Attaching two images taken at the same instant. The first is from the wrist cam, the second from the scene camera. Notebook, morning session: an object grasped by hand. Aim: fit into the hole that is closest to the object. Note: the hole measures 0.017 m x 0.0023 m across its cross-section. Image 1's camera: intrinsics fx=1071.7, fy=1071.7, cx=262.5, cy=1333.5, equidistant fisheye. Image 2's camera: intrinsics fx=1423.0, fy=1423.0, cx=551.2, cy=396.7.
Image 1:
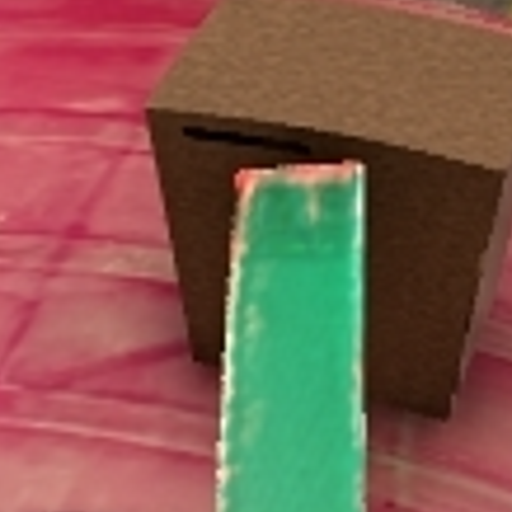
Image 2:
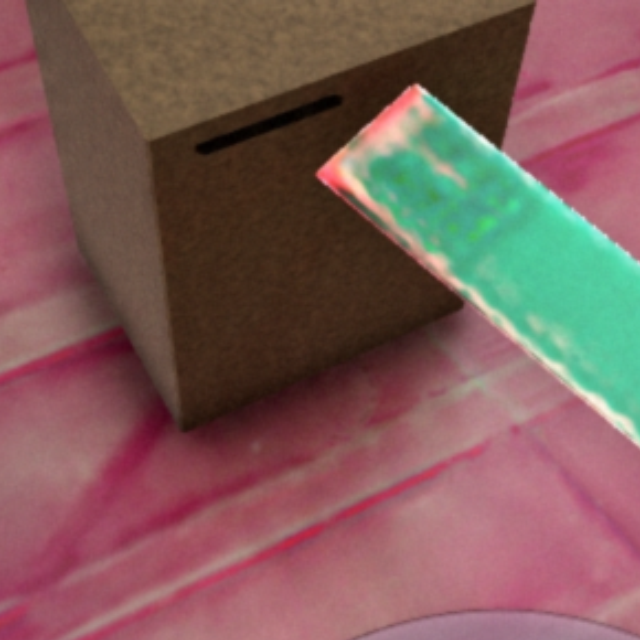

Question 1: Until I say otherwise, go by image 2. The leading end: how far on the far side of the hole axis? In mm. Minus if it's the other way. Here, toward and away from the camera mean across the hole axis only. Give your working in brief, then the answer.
Image 2: leading end at (366, 128), hole at (270, 124)
Image 1: leading end at (299, 168), hole at (246, 139)
Let g be the gap along the axis, d the offset away from image 2's camera, and s the offset to the right in image 2
s ≈ 8.2 mm
In image 2 it looks 5.4 mm out along the axis: 0.84 g + 0.54 d - 0.02 s = 5.4
In image 1 it looks 7.7 mm across the axis (right is positive): 0.68 d + 0.73 s = 7.7
Solving: g = 5.0 mm, d = 2.5 mm
=> 2.5
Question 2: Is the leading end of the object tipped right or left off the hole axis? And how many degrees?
left, 17 degrees
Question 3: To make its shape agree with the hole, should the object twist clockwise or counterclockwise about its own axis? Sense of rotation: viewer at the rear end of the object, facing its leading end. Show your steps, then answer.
Across its leading end, its midline runs from (316, 172) to (413, 85)
Matched to the hole, that would run from (316, 167) to (413, 90)
So it's rolled about 7° counterclockwise
=> clockwise
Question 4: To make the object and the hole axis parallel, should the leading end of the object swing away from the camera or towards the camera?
away
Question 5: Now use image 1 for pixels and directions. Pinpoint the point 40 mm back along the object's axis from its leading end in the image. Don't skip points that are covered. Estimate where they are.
(305, 382)
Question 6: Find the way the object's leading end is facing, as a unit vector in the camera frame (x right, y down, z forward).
[0.00, -0.97, -0.24]
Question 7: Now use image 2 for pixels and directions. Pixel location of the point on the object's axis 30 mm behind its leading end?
(585, 300)
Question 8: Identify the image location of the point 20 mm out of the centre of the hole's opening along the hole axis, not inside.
(364, 271)
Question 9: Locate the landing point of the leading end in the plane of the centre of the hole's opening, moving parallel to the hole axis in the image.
(343, 93)
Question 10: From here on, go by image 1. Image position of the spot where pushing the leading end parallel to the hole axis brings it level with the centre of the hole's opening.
(311, 147)
